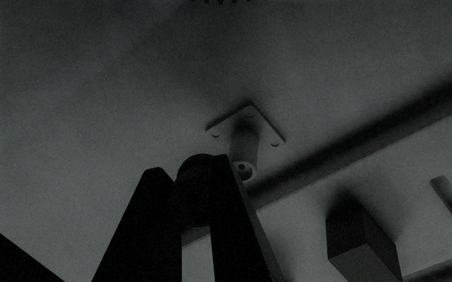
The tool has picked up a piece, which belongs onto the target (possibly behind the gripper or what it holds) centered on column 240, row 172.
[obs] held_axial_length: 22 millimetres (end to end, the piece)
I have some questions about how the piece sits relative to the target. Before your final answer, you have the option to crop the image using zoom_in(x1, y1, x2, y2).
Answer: zoom_in(90, 110, 260, 280)
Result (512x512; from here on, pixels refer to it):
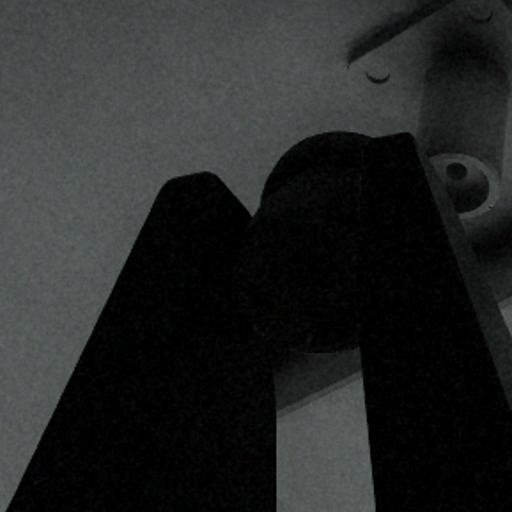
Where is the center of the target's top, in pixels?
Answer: (454, 186)
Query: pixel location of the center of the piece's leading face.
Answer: (347, 204)
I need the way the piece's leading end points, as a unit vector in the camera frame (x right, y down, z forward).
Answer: [0.17, -0.37, 0.92]
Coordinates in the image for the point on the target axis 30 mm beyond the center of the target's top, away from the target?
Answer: (421, 443)
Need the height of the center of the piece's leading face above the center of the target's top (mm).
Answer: 2.4
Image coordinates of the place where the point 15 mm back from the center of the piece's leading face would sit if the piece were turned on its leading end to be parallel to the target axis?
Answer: (323, 323)
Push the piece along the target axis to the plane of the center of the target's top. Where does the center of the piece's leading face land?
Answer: (351, 187)
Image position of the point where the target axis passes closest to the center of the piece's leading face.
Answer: (452, 203)
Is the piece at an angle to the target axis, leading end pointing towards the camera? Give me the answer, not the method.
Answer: No
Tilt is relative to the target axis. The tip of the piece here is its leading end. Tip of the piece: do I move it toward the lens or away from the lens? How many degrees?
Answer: Toward the lens, 14°
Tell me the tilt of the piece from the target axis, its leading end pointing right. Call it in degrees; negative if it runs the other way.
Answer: 6
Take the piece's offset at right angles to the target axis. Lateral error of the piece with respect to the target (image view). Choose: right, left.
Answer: Left
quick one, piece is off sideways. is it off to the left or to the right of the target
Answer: to the left
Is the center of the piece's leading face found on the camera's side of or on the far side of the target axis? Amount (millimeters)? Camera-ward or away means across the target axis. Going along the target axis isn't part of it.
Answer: 2.1 mm to the far side
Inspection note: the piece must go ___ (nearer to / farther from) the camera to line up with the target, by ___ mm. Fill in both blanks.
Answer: Nearer to, 2.1 mm
